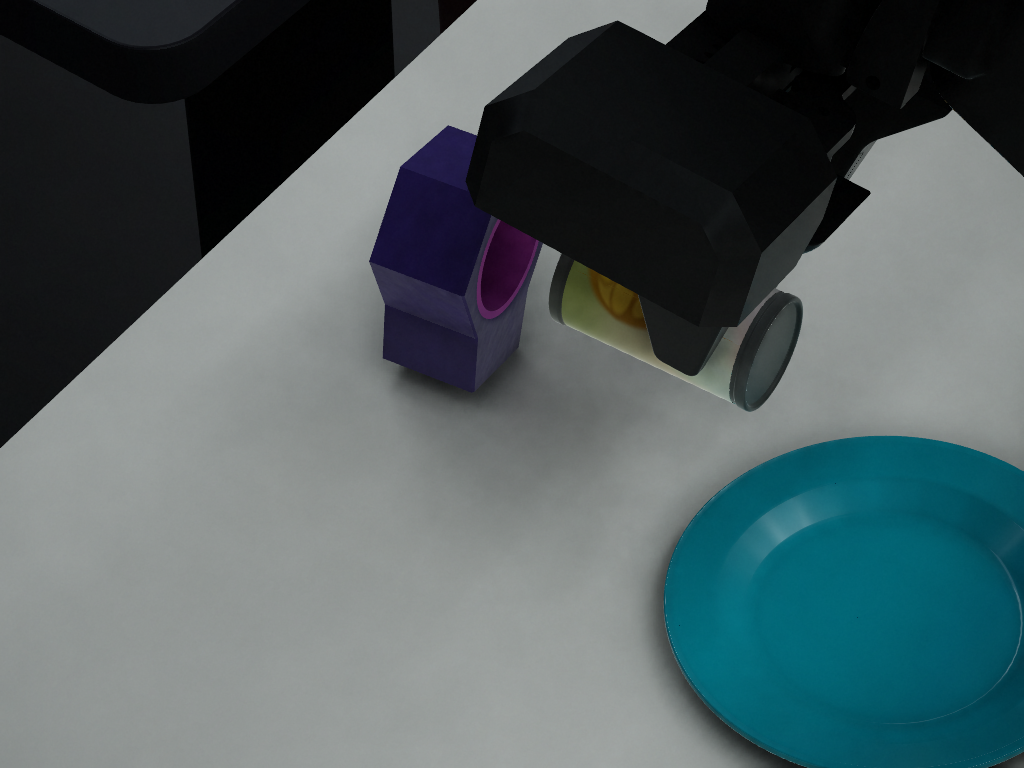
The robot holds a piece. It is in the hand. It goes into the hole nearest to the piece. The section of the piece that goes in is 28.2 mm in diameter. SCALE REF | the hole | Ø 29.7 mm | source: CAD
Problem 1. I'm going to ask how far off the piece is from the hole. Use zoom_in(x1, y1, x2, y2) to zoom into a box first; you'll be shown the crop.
zoom_in(300, 0, 860, 560)
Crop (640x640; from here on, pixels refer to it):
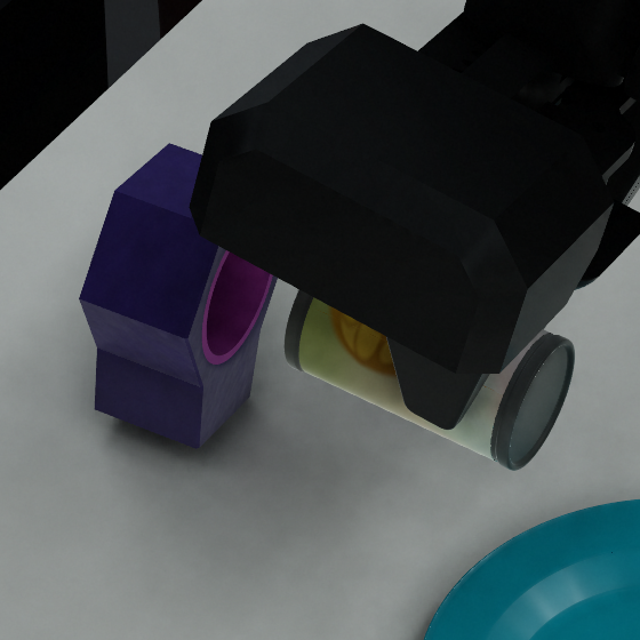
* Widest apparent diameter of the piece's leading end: 140 px
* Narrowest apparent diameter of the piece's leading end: 48 px
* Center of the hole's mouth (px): (240, 288)
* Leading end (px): (318, 303)

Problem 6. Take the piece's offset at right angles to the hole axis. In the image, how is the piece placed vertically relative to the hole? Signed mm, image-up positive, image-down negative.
+2.7 mm
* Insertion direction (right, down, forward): [-0.88, -0.34, 0.33]
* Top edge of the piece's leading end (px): (346, 238)

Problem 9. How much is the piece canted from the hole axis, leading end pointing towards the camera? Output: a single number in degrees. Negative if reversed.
-1
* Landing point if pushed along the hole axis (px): (218, 266)

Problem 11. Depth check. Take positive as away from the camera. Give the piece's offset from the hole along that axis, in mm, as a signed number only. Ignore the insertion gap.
-16.8

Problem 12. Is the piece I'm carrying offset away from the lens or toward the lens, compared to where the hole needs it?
It's offset toward the lens.
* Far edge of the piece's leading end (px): (341, 311)

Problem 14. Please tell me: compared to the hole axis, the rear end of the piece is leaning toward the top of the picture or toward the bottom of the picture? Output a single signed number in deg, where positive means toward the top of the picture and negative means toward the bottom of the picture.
-3
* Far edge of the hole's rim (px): (263, 296)
